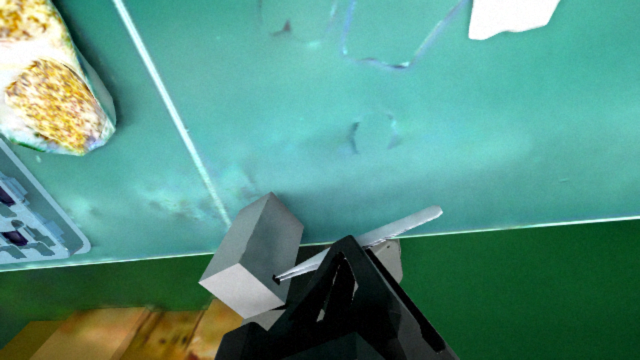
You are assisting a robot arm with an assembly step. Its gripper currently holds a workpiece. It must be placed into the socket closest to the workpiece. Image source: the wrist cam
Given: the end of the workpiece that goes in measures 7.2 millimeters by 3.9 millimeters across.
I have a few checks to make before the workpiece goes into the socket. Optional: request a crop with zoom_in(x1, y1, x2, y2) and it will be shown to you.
zoom_in(230, 220, 330, 320)
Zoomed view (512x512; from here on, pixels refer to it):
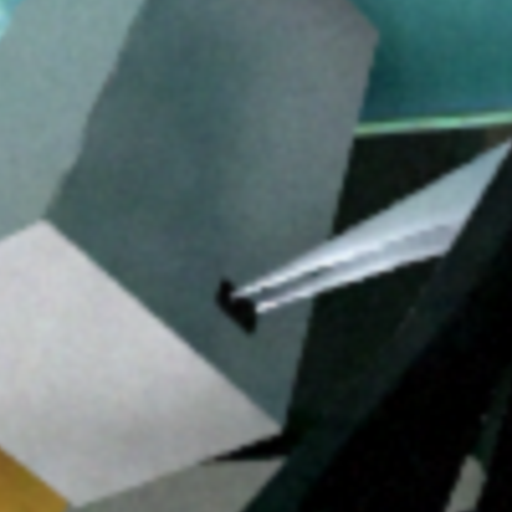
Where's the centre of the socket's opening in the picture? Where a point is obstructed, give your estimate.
(237, 306)
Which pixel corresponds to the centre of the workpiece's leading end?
(245, 302)
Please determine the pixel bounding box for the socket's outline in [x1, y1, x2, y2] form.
[213, 275, 260, 338]
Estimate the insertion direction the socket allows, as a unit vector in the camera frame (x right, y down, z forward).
[-0.80, 0.45, 0.39]
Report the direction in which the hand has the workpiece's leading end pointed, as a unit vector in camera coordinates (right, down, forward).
[-0.81, 0.46, 0.37]
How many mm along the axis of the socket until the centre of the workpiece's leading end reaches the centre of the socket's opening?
3.0 mm
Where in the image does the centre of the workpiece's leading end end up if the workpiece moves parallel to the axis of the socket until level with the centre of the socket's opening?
(229, 309)
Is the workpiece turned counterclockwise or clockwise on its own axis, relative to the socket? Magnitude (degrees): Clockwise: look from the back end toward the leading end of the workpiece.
Hard to tell from this view: somewhere between 14° counterclockwise and 48° counterclockwise. A closer look or another angle would help.
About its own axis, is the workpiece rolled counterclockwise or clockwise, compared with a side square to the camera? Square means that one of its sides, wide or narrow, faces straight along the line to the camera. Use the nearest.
Clockwise
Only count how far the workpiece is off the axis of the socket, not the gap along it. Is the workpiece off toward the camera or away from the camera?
toward the camera
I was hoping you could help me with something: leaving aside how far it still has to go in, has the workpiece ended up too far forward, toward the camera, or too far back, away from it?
forward
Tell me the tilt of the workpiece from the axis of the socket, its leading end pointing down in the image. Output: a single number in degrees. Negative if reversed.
0
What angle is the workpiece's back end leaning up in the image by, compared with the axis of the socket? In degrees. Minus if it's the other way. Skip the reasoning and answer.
0
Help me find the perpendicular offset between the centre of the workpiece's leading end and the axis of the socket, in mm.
1.9 mm
